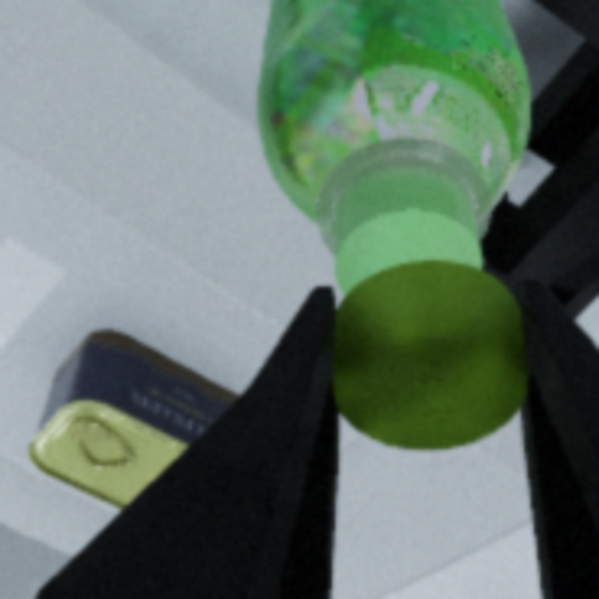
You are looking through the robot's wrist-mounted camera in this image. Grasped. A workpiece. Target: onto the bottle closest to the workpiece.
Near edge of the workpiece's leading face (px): (421, 260)
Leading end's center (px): (427, 330)
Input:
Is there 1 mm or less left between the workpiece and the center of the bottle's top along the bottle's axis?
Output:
No
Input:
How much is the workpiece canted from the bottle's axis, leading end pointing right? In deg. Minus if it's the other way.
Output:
1.0
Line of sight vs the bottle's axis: 41.5°
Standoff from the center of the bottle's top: 15.4 mm
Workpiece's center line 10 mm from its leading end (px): (430, 378)
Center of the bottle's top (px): (408, 269)
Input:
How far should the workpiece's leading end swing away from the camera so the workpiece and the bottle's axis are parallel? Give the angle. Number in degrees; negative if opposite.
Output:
1.2
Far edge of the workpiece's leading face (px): (432, 390)
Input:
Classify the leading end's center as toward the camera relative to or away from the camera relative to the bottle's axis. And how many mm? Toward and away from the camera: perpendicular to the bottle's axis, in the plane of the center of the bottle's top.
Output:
Toward, 0.2 mm
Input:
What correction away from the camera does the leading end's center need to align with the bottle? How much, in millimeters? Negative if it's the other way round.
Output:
0.2
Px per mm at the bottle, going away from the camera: 4.3
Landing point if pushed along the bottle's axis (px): (421, 267)
